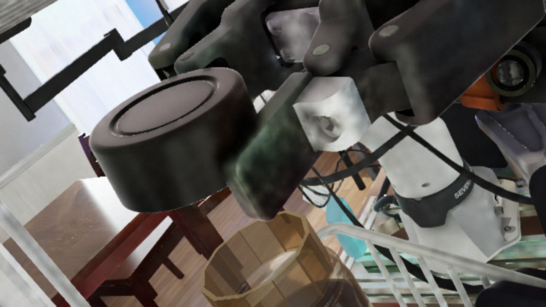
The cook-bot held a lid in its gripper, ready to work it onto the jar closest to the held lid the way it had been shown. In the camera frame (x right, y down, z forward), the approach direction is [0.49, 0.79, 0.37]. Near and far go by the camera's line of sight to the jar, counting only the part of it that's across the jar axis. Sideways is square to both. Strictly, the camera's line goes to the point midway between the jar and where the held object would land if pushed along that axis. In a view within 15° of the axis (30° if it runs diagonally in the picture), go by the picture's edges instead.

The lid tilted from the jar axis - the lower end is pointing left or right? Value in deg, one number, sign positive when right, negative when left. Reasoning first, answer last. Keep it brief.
Lower end at [192, 163]
10 mm back along its center line: [178, 134]
If it were straight, that would be at [173, 135]
The difference has a component of 5.0 px right
At about 3.66 px/mm, that's 5.0 / 3.66 = 1.4 mm
Its tail end leans asin(1.4 / 10) = 8° that way, so its lower end points left
=> -8

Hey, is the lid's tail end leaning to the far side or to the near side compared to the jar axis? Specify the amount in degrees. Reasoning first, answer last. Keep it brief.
If it were straight, the lid would be seen about 72° from end-on
It's seen about 65° from end-on
Its tail end leans 72 - 65 = 7° to the near side, so its lower end points to the far side
=> Near side, 7°

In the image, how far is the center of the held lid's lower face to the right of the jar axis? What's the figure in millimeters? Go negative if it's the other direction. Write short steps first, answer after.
Lower end at [192, 163], jar at [253, 252]
Gap along the axis ≈ 34.3 mm
Pushed straight on, it lands at [253, 252]
Its miss has a component of 0.1 px right
Scale that way ≈ 3.3 px/mm
Offset = 0.1 / 3.3 = 0.0 mm
=> 0.0

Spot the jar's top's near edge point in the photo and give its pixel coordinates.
[272, 280]

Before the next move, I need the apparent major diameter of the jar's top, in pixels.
127 px

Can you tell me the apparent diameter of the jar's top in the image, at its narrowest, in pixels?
61 px

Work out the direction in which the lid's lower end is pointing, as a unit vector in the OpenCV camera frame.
[0.33, 0.83, 0.46]

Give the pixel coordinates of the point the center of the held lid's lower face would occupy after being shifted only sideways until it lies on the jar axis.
[192, 163]
